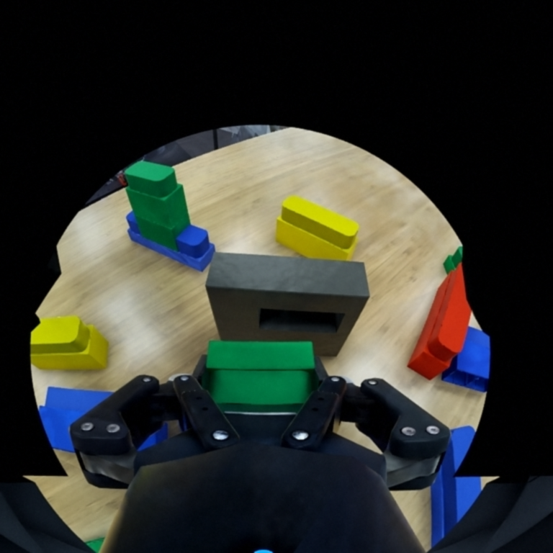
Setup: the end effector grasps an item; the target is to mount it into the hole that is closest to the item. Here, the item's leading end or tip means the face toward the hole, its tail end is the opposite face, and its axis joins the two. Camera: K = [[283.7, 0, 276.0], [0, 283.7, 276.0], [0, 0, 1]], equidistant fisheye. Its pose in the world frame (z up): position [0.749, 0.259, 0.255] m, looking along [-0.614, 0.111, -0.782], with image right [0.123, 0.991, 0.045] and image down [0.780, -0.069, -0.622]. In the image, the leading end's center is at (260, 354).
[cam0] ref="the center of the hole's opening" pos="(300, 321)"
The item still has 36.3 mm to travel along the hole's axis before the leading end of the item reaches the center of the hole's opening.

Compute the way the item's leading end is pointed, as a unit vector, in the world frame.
[-0.99, 0.10, -0.11]
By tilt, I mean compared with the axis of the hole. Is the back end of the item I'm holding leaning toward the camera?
Yes.
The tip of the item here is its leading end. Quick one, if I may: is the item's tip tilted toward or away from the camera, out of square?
Away
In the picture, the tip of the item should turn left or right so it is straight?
right
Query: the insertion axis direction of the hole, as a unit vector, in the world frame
[-0.98, 0.18, 0.00]
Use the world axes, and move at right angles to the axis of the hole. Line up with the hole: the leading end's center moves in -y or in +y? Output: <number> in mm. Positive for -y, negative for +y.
-27
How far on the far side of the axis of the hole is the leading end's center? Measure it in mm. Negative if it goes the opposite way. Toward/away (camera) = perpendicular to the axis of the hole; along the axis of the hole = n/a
-19
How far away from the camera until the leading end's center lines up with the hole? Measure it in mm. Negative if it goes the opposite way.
19
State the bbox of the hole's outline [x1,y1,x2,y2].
[258, 308, 345, 333]
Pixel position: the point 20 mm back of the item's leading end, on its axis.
(260, 382)
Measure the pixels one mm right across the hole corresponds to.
1.3
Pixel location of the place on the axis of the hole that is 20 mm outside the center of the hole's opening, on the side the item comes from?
(299, 345)
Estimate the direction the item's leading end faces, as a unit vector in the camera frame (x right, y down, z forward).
[-0.03, -0.71, 0.71]
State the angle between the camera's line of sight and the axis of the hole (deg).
60 deg
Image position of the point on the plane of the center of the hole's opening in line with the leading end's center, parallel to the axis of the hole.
(264, 307)
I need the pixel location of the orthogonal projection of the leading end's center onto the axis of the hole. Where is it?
(299, 366)
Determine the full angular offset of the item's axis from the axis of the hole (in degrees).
8 deg
